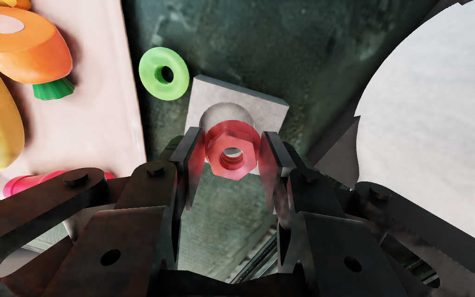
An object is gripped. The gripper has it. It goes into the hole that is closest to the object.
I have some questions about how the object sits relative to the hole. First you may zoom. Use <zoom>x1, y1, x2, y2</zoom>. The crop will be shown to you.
<zoom>140, 50, 280, 190</zoom>
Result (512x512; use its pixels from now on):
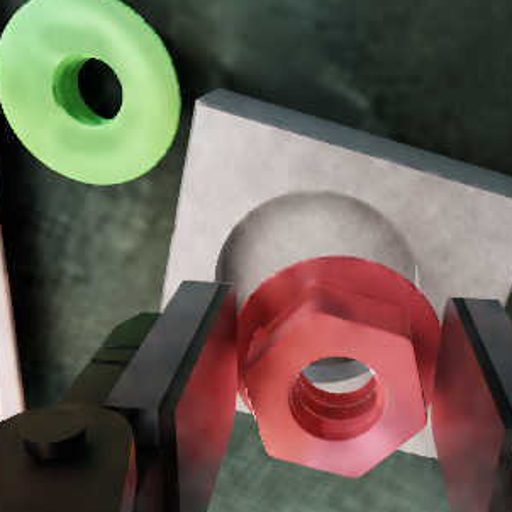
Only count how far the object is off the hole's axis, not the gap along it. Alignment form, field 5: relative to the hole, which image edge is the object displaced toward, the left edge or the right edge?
Right edge
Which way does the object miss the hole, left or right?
right
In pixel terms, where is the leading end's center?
(337, 358)
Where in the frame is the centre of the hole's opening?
(316, 293)
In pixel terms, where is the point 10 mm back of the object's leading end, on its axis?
(336, 389)
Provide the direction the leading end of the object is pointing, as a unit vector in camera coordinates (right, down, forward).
[-0.01, -0.43, 0.90]
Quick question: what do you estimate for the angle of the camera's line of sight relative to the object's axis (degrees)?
25.5 deg
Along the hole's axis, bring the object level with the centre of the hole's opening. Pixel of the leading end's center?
(341, 293)
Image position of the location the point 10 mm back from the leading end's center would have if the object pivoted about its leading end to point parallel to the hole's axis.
(335, 390)
